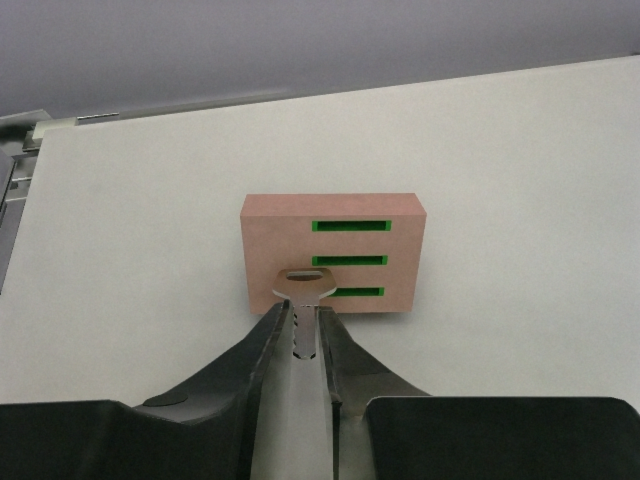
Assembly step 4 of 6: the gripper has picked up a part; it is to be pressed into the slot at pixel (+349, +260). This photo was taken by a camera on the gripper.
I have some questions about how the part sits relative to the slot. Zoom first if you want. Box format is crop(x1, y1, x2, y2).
crop(210, 160, 490, 440)
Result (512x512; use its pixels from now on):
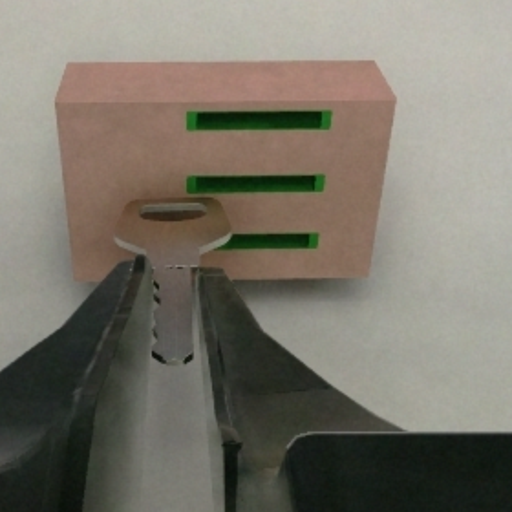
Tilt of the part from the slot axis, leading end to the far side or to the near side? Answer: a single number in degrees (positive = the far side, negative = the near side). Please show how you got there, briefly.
If it were straight, the part would be seen about 34° from end-on
It's seen about 33° from end-on
Its back end leans 34 - 33 = 1° to the near side, so its leading end points to the far side
Answer: 1
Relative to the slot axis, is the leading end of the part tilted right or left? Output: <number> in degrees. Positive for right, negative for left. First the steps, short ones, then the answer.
Leading end at (173, 200)
50 mm back along its center line: (171, 361)
If it were straight, that would be at (172, 366)
The difference has a component of 0.2 px right
At about 5.85 px/mm, that's 0.2 / 5.85 = 0.0 mm
Its back end leans asin(0.0 / 50) = 0° that way
Answer: 0
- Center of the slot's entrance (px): (255, 184)
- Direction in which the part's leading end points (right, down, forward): [-0.03, -0.48, 0.88]
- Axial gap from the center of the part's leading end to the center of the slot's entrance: 2.9 mm
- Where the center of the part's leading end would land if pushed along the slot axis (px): (173, 193)
